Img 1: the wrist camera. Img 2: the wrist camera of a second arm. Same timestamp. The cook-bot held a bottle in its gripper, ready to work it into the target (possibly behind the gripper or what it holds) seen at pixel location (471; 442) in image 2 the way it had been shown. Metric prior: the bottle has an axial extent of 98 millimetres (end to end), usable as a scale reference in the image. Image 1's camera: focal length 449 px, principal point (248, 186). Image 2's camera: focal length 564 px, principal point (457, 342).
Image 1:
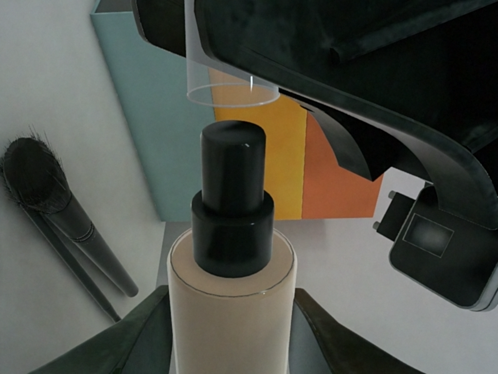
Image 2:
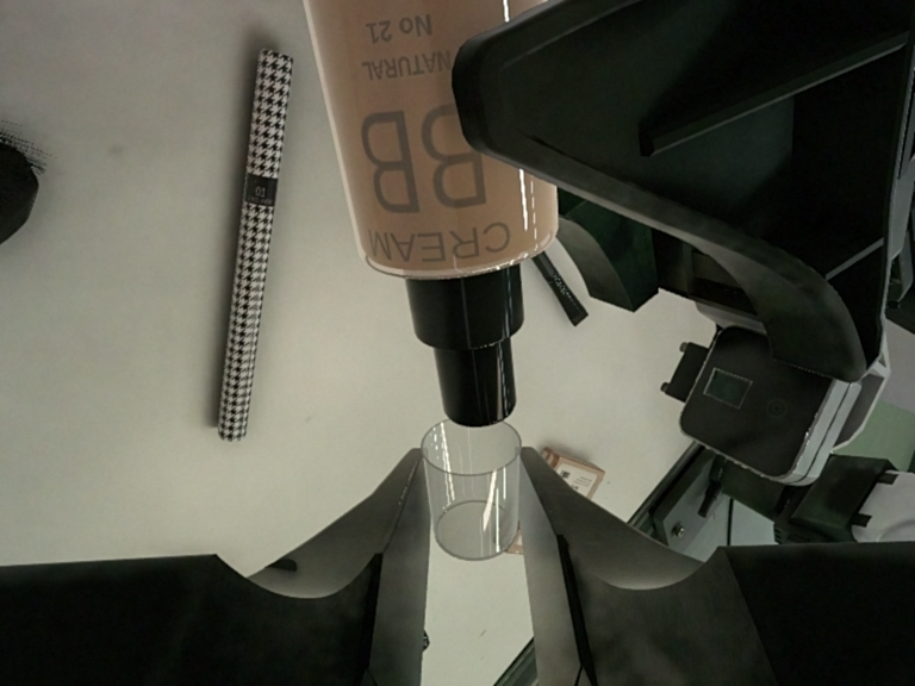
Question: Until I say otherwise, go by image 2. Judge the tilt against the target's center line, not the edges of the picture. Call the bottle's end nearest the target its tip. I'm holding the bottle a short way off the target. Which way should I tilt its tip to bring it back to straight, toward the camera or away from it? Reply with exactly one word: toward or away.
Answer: toward

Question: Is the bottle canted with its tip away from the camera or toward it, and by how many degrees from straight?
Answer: Tip away from the camera, 2°

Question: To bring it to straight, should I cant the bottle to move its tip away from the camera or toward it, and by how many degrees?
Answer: Tip toward the camera, 2°

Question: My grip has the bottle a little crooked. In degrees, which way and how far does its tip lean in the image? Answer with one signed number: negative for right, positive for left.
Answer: -4°

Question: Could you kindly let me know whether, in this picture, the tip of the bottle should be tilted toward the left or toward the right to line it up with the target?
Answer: The tip should be tilted toward the left.

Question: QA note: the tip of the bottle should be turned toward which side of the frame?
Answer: Left

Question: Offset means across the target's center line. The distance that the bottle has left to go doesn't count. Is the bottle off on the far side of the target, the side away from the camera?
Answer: Yes

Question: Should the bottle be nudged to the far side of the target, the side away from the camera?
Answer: No

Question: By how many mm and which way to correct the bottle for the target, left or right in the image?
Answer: 2.4 mm left

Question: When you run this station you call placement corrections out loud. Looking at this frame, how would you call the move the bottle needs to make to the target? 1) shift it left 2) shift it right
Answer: 1

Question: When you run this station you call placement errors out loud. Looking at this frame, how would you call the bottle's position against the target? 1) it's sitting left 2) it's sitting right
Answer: 2
